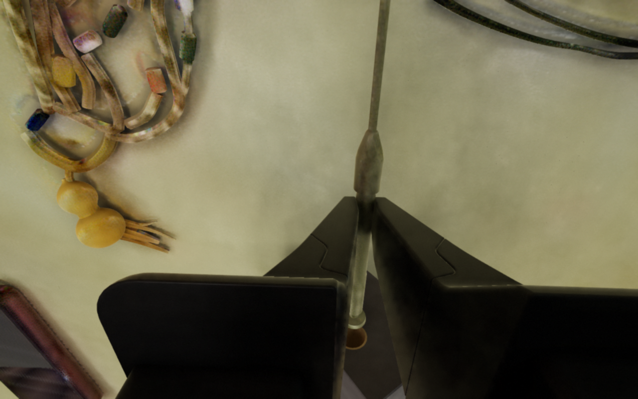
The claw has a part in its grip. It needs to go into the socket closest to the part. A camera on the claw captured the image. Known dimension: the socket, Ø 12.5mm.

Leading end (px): (353, 320)
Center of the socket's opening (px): (351, 335)
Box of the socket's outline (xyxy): [338, 324, 365, 347]
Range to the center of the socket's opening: 16.2 cm
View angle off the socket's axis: 36.8°
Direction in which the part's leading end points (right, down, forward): [0.00, 0.82, 0.57]
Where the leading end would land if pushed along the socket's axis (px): (351, 338)
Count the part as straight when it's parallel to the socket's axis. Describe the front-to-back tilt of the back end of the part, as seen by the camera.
Leaning toward the camera
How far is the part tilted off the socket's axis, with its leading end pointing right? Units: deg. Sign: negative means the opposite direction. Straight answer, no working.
-0.5
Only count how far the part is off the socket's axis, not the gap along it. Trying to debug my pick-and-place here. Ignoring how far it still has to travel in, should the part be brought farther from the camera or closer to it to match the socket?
Farther
